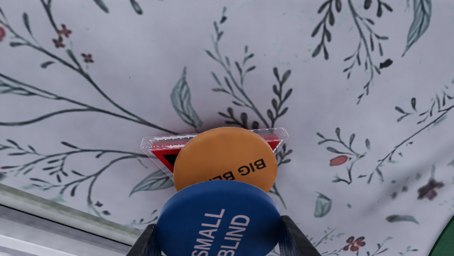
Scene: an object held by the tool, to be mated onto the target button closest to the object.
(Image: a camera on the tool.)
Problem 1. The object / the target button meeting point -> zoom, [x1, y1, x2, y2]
[80, 26, 310, 256]
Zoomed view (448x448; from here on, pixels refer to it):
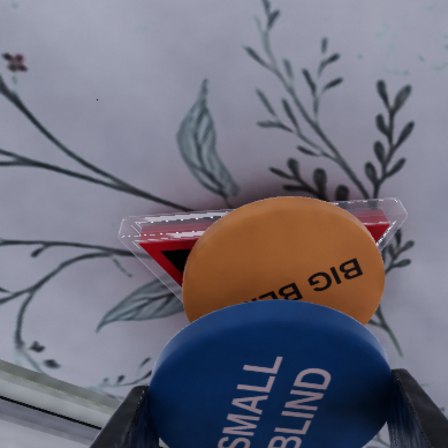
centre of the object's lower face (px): [271, 385]
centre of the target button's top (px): [286, 295]
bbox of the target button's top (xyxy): [181, 208, 386, 365]
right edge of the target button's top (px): [386, 279]
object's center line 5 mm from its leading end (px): [272, 406]
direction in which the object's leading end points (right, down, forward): [-0.06, -0.53, 0.84]
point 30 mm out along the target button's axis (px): [305, 403]
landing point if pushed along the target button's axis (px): [263, 311]

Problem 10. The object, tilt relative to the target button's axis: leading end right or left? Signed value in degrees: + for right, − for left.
4

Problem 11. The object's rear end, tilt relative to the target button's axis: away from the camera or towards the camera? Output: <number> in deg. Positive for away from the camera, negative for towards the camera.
0

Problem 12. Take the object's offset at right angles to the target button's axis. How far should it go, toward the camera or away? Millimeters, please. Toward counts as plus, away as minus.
+4.1 mm

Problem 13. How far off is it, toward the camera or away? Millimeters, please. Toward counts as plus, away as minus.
-4.1 mm
